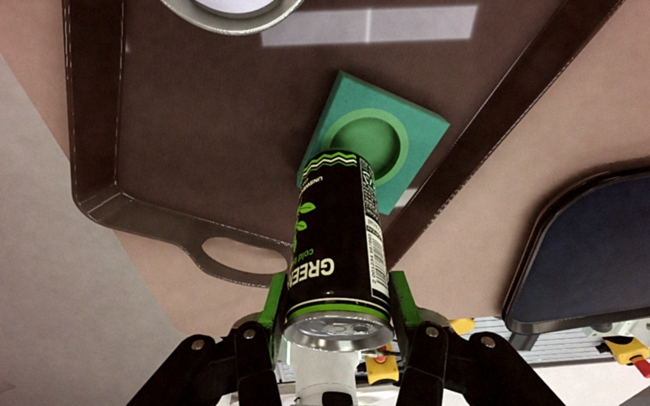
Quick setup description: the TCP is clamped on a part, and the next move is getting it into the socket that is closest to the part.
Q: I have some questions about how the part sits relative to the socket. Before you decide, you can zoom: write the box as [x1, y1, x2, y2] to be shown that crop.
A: [220, 20, 550, 350]
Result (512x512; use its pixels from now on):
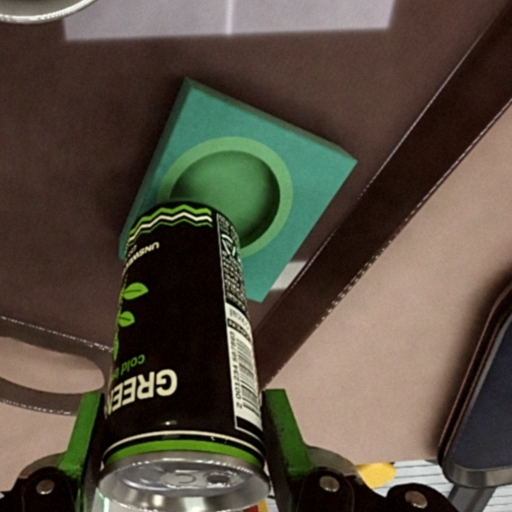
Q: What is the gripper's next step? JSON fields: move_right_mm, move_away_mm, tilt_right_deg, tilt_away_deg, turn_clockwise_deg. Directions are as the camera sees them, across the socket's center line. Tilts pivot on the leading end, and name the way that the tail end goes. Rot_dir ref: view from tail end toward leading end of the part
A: {"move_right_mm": 23.2, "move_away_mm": -4.0, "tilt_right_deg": 9, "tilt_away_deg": -10, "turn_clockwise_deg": 0}
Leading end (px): (182,232)
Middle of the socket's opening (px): (224,205)
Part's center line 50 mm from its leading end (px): (182,312)
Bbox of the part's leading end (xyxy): [138, 196, 227, 263]
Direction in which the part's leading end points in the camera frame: [0.03, -0.74, 0.67]
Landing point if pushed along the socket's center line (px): (181,226)
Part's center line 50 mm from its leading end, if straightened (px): (195,294)
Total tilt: 13°
